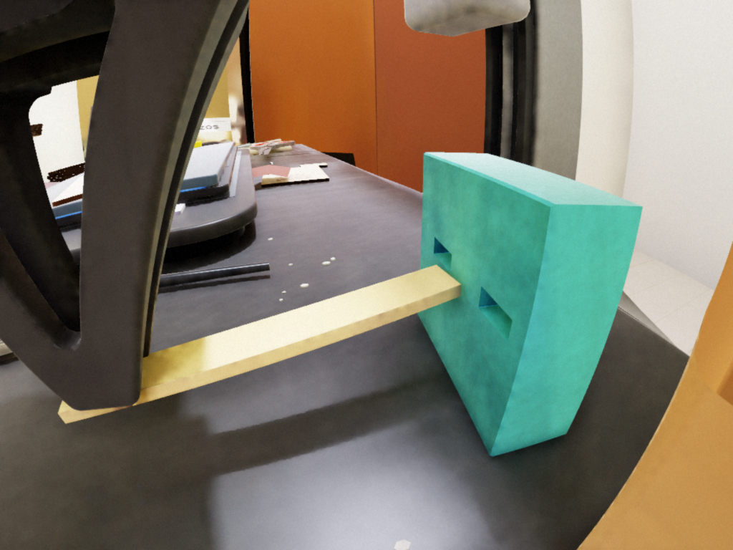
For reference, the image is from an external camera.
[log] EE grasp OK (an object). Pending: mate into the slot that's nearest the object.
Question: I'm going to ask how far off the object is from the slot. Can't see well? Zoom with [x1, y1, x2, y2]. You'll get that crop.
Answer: [300, 160, 540, 400]
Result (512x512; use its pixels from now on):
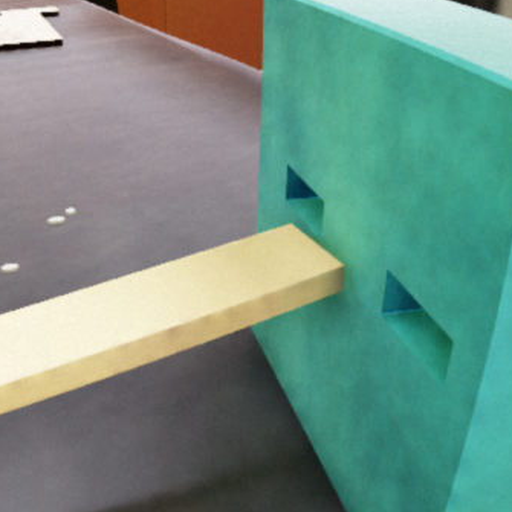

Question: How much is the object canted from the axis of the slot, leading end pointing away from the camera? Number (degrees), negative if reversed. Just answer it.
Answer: 12

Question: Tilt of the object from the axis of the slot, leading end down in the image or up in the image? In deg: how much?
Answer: 11° up

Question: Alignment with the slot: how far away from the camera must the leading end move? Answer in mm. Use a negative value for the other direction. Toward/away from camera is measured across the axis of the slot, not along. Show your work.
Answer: Leading end at (319, 254), slot at (303, 201)
Gap along the axis ≈ 0.9 mm
Pushed straight in, it lands at (327, 253)
Its miss has a component of 19.1 px toward the camera
Scale that way ≈ 3.11 px/mm
Offset = 19.1 / 3.11 = 6.1 mm
Answer: 6.1

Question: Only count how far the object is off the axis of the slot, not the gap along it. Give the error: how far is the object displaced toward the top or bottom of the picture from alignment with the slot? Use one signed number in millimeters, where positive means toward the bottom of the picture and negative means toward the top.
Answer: +6.0 mm

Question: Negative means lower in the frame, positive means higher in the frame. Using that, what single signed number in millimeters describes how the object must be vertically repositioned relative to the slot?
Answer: +6.0 mm
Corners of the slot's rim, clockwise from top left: (287, 164), (324, 202), (321, 242), (285, 200)
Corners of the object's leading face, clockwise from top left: (291, 223), (349, 263), (348, 288), (291, 246)
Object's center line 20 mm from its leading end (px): (149, 312)
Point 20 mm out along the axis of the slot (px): (130, 213)
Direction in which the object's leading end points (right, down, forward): [0.91, -0.27, 0.32]
